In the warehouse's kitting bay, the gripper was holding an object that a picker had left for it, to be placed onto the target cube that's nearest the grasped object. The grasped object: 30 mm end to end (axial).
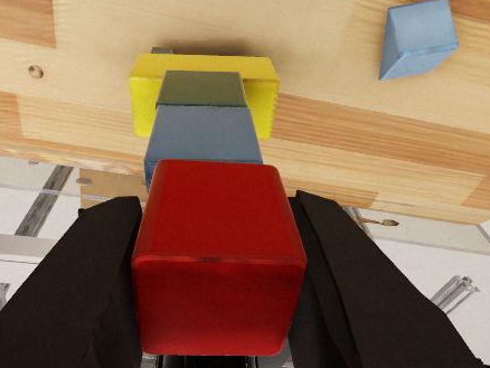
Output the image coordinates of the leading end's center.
[213, 208]

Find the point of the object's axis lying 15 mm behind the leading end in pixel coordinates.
[215, 252]

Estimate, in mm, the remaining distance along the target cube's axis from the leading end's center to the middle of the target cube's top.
1.6 mm

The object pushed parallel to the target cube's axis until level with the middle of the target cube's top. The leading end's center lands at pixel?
[213, 204]

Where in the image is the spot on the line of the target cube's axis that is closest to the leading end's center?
[203, 210]

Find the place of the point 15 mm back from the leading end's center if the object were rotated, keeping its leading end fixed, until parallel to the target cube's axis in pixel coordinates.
[215, 255]

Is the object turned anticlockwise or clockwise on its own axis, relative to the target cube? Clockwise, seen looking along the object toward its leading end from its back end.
clockwise

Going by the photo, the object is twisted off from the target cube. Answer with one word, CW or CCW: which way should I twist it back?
CCW

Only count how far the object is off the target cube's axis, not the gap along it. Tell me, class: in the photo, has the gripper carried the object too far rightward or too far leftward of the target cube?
It has carried it too far rightward.

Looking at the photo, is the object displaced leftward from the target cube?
No

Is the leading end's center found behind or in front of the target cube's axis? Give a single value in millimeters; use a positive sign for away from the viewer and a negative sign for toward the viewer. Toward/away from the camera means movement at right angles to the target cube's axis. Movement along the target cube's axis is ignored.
-0.7

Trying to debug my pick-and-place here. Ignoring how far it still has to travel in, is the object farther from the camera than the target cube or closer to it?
Closer

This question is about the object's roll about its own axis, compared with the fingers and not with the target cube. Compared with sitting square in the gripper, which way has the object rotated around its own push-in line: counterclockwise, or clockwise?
It has rotated clockwise, by 6 degrees.
